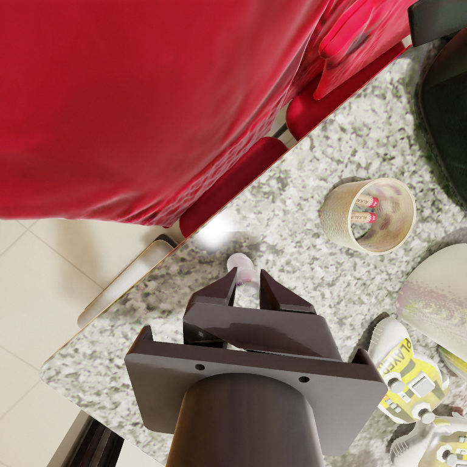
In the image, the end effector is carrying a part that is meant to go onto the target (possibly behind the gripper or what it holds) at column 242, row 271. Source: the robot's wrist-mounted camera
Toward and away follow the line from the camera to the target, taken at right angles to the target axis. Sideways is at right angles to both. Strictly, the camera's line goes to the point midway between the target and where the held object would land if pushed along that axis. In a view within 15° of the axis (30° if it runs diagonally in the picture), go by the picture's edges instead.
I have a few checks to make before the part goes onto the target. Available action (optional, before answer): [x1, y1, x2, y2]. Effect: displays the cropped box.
[180, 220, 280, 320]
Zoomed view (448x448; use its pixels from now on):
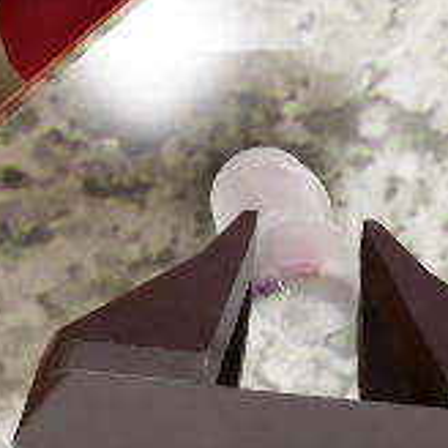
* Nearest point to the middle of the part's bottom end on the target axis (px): x=307, y=276

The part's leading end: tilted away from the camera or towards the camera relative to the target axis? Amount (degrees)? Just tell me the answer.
Towards, 19.9°

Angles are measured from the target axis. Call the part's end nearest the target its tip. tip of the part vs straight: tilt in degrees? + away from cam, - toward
-19.9°

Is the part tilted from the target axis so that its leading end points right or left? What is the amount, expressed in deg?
Right, 24.7°

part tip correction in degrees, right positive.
-24.7
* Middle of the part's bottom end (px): x=306, y=253
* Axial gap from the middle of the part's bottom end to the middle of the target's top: 28 mm
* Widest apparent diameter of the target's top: 71 px
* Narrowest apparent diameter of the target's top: 65 px
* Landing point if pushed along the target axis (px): x=280, y=211
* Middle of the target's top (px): x=281, y=231

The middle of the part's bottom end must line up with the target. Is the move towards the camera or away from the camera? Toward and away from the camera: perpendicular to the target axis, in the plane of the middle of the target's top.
Away

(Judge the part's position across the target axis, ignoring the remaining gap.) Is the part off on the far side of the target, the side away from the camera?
No
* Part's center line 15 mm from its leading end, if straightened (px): x=323, y=281
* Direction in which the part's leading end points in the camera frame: [0.08, -0.60, 0.80]
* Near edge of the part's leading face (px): x=278, y=220
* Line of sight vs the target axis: 22.5°
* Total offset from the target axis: 5 mm
